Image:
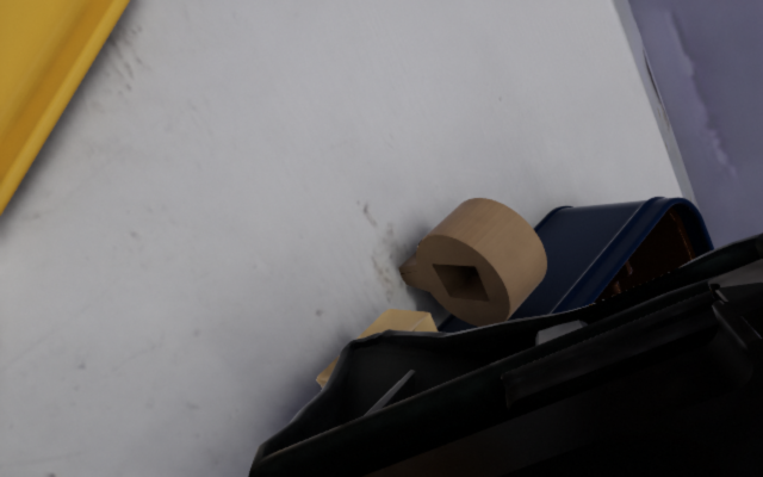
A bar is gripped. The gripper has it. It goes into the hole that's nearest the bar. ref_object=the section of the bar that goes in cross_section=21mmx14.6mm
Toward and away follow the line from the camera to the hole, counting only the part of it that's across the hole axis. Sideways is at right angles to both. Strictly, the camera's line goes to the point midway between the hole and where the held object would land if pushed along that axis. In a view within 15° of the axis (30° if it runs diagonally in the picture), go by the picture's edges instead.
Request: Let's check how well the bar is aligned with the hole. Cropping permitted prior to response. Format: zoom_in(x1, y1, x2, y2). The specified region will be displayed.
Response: zoom_in(370, 170, 590, 390)
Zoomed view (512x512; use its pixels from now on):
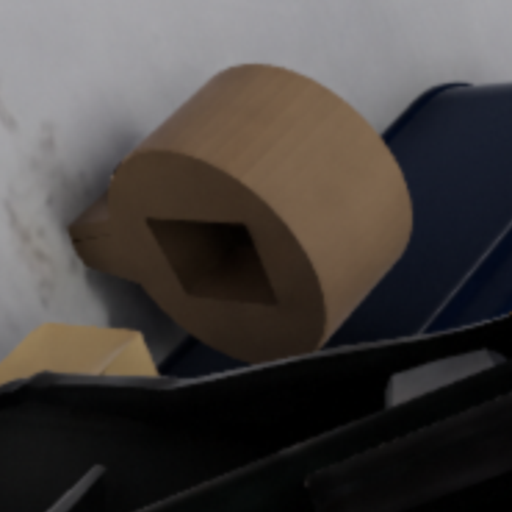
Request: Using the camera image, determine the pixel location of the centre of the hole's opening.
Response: [212, 261]
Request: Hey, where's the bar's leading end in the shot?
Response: [113, 365]
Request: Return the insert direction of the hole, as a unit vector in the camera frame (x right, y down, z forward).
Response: [0.64, -0.56, 0.52]
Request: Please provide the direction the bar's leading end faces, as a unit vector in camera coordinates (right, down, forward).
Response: [0.63, -0.56, 0.53]
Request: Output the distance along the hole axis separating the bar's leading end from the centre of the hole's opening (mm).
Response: 30.6 mm
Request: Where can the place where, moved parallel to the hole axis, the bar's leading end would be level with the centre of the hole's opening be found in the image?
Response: [239, 236]
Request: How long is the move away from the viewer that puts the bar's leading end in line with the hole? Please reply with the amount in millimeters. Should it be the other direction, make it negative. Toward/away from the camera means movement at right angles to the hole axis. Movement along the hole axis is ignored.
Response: 9.9
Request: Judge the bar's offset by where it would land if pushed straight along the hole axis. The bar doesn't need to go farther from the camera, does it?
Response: Yes, it does.
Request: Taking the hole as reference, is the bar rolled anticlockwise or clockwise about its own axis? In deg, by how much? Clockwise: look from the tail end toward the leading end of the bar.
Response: Anticlockwise, 1.2°
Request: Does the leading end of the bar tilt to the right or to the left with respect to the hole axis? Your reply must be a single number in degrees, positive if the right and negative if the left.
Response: -0.5
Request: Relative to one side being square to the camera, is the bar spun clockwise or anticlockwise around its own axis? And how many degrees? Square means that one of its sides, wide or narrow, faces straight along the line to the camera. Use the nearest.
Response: Clockwise, 33.0°
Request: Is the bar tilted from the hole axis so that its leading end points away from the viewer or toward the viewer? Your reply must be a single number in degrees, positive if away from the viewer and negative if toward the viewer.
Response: 0.7
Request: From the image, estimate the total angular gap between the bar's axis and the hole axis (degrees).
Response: 0.9°
